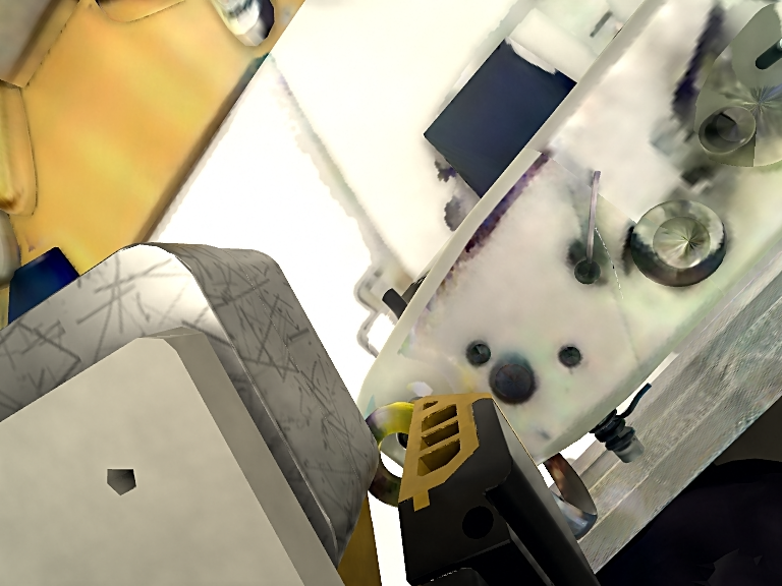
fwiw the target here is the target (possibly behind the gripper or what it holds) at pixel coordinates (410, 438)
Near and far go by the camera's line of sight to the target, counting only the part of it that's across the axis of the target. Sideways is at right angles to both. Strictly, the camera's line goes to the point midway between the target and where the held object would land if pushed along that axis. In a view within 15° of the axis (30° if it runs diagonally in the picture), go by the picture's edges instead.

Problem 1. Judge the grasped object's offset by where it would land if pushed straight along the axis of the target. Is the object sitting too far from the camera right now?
Yes

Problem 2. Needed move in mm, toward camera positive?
2.5 mm

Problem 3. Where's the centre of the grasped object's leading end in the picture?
x=402, y=452

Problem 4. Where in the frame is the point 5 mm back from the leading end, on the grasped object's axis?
x=400, y=457

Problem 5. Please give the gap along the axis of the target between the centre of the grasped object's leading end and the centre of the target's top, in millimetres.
9.0

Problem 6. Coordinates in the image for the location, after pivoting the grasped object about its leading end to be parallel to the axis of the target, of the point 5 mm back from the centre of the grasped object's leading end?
x=400, y=457

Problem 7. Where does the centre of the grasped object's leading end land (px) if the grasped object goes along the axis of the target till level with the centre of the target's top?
x=407, y=443
